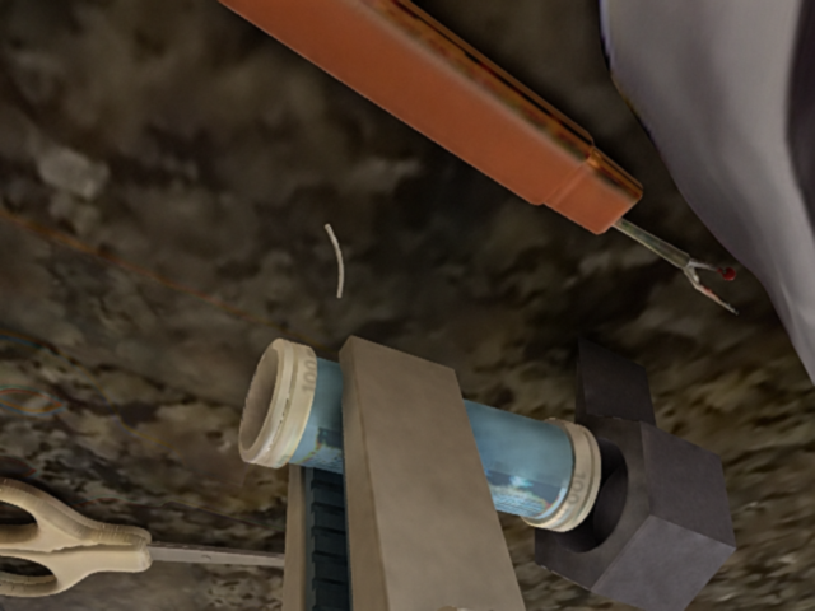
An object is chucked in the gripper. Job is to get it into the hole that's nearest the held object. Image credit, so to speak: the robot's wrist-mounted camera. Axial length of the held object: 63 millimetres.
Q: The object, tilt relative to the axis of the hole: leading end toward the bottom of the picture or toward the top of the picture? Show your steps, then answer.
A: Leading end at (567, 477)
50 mm back along its center line: (321, 414)
If it were straight, that would be at (331, 384)
The difference has a component of 31.7 px toward the bottom of the picture
At about 6.13 px/mm, that's 31.7 / 6.13 = 5.2 mm
Its back end leans asin(5.2 / 50) = 6° that way, so its leading end points toward the top of the picture
So: up
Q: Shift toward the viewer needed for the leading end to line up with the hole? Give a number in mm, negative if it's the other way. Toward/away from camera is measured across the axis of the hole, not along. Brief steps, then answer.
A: Leading end at (567, 477), hole at (585, 494)
Gap along the axis ≈ 2.7 mm
Pushed straight in, it lands at (578, 482)
Its miss has a component of 10.6 px away from the viewer
Scale that way ≈ 3.36 px/mm
Offset = 10.6 / 3.36 = 3.2 mm
So: +3.2
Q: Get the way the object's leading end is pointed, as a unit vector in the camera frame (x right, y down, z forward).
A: [0.89, 0.29, 0.36]
